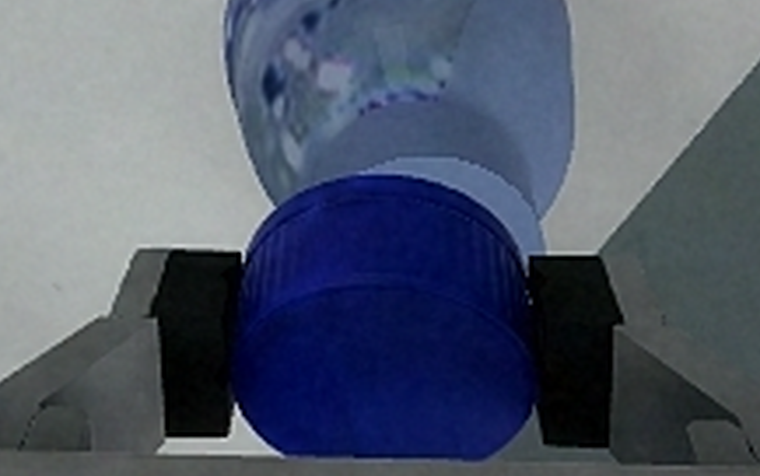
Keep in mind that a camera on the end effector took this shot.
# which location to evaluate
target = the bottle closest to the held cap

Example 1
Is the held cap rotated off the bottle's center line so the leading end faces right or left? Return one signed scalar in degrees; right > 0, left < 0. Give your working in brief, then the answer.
Leading end at x=383, y=280
10 mm back along its center line: x=384, y=339
If it were straight, that would be at x=387, y=329
The difference has a component of 4.4 px left
At about 7.44 px/mm, that's 4.4 / 7.44 = 0.6 mm
Its rear end leans asin(0.6 / 10) = 3° that way, so its leading end points right
Answer: 3
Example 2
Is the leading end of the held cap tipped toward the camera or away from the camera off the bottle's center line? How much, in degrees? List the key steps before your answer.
If it were straight, the held cap would be seen about 38° from end-on
It's seen about 48° from end-on
Its rear end leans 48 - 38 = 10° away from the camera, so its leading end points toward the camera
Answer: toward, 10°
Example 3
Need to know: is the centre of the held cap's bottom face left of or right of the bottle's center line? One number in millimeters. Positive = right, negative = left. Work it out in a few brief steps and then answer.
Leading end at x=383, y=280, bottle at x=429, y=257
Gap along the axis ≈ 4.3 mm
Pushed straight on, it lands at x=381, y=261
Its miss has a component of 47.7 px left
Scale that way ≈ 6.8 px/mm
Offset = 47.7 / 6.8 = 7.0 mm
Answer: -7.0
